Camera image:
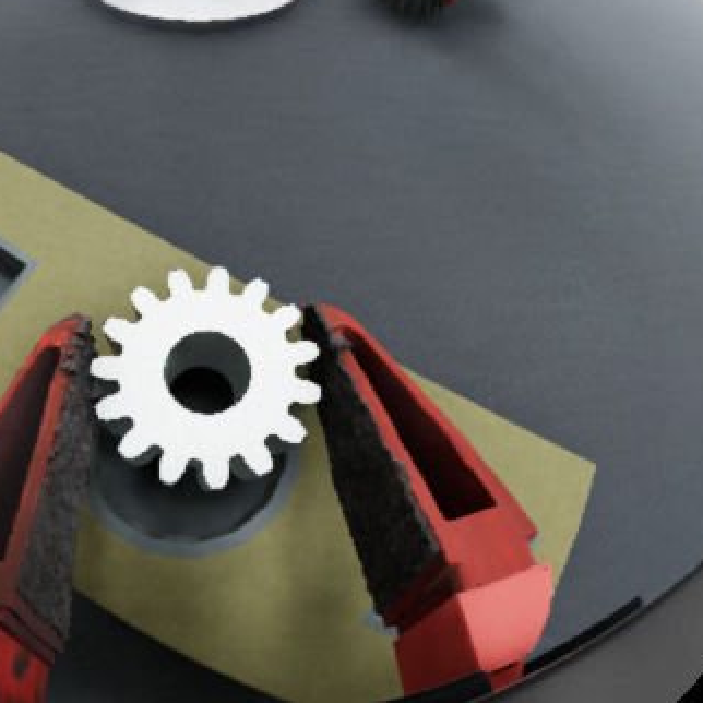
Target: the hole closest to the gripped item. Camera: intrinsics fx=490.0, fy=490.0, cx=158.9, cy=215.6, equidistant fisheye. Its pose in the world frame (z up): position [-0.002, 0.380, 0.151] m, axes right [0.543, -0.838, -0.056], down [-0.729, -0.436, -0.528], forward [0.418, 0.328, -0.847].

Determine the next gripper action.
Move the gripped item 3 mm left and 10 mm down in the image. Then slide it straight in.

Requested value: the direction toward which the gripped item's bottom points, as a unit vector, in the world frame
[-0.02, 0.02, -1.00]

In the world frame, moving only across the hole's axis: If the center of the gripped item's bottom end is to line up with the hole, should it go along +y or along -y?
-y

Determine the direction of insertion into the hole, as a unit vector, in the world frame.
[0.00, 0.00, -1.00]

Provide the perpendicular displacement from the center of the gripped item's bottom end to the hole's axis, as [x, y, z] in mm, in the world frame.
[-10.6, -2.9, 0.0]

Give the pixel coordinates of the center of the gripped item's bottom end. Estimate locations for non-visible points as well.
(200, 398)

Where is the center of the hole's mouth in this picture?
(186, 444)

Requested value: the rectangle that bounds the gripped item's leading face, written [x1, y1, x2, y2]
[107, 312, 292, 491]

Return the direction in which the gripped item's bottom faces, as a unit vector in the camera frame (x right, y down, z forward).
[0.03, 0.53, 0.85]

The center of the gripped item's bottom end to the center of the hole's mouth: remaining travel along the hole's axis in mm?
Unclear from nearly end-on: about 0 to 8 mm. A look from the side would help.

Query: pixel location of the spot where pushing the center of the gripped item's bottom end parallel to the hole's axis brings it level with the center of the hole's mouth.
(200, 398)

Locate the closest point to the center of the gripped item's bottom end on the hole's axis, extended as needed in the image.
(186, 444)
